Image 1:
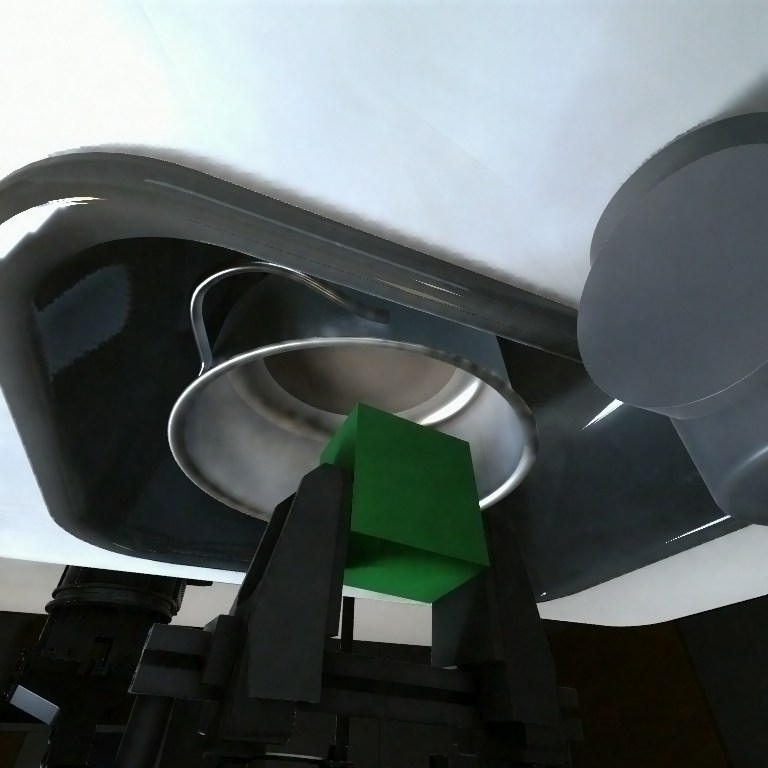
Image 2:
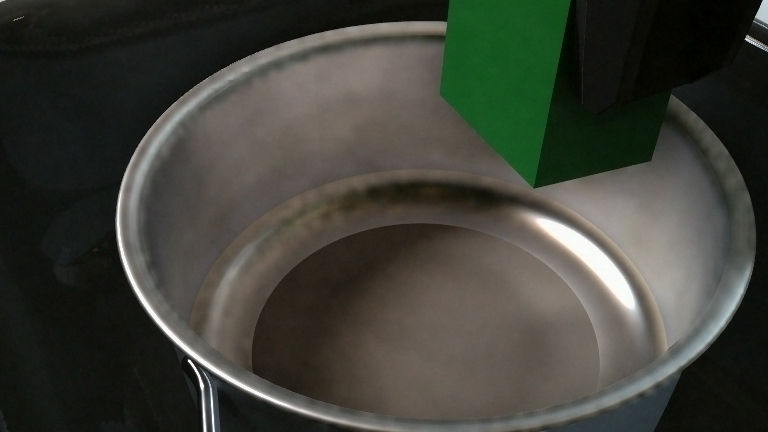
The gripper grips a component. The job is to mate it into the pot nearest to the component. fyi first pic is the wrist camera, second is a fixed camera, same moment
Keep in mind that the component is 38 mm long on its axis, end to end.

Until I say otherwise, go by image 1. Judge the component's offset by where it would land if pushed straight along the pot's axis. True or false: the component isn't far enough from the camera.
True

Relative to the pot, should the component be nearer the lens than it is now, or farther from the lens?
Farther

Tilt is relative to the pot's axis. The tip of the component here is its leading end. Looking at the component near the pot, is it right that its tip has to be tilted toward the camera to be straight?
Yes

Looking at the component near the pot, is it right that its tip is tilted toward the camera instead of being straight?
No

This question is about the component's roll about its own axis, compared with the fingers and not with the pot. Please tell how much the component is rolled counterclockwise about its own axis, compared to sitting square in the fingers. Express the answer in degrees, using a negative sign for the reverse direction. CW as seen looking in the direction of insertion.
0.0
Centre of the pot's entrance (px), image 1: (355, 466)
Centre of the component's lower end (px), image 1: (393, 448)
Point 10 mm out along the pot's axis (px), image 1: (354, 493)
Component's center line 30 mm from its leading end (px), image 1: (395, 542)
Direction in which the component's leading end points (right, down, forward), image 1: [0.00, -0.69, 0.72]
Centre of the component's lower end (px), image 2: (540, 126)
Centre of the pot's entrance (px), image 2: (431, 170)
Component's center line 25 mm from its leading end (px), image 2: (562, 8)
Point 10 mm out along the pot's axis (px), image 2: (432, 129)
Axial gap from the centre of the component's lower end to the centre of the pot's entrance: 5.0 mm
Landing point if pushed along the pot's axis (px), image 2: (537, 146)
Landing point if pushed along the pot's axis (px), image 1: (393, 434)

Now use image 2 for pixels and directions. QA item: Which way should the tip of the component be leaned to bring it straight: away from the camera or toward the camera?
The tip should be leaned 5.1° away from the camera.

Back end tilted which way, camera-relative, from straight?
Away from the camera.
